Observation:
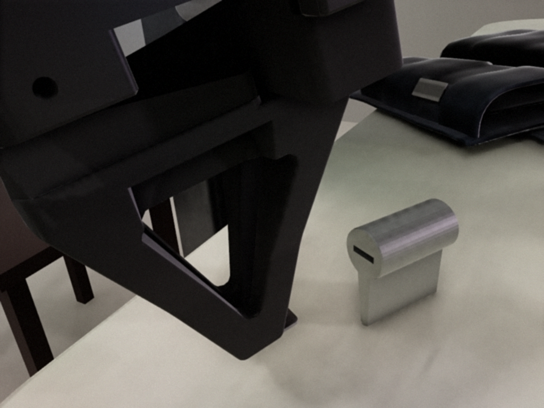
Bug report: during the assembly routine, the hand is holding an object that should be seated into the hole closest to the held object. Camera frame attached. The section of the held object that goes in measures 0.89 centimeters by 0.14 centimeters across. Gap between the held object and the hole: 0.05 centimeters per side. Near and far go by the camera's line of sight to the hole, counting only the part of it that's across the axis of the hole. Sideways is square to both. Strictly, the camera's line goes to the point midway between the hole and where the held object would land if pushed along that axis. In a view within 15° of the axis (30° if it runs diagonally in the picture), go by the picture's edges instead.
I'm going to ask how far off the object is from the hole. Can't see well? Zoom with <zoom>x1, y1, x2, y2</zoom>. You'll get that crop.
<zoom>270, 190, 410, 330</zoom>
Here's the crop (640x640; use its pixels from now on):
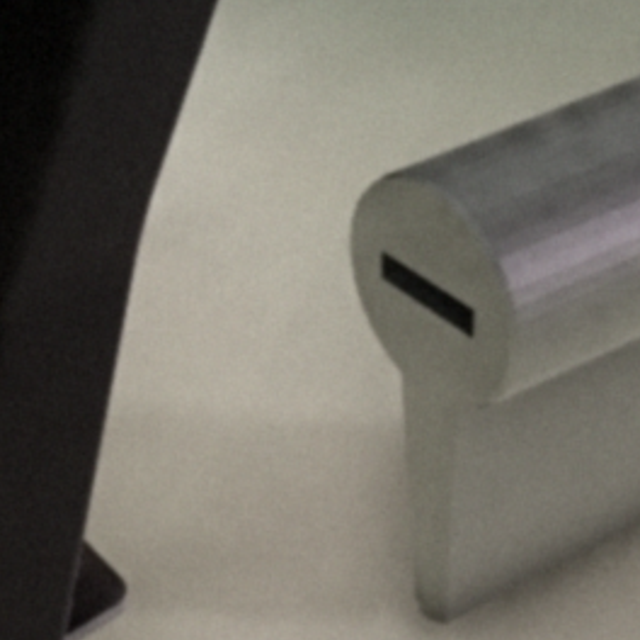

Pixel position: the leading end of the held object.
(98, 557)

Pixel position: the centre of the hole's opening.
(426, 293)

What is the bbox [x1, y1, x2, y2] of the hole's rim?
[381, 250, 474, 338]

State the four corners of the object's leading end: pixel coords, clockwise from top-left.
(62, 509), (135, 593), (135, 606), (63, 522)

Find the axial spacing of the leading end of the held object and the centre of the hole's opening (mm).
28.3 mm

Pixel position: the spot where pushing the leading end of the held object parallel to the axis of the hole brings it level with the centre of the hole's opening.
(430, 407)

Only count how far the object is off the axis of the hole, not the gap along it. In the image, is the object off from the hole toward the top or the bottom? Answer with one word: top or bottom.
bottom

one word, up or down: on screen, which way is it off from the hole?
down

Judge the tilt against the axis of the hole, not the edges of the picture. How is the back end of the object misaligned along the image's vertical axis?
Tilted down

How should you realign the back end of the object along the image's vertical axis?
Tilt it up

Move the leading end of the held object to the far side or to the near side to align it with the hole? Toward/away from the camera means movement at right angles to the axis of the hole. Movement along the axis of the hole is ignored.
Near side

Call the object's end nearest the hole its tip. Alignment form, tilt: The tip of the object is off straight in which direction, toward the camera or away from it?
The tip is off straight by 5° toward the camera.

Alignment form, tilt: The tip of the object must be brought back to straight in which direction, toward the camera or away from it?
The tip must be brought back 5° away from the camera.

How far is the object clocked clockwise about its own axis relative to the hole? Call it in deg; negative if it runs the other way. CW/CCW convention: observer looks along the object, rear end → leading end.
13

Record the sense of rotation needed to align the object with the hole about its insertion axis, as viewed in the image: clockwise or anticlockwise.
anticlockwise

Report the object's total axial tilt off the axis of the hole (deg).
7°
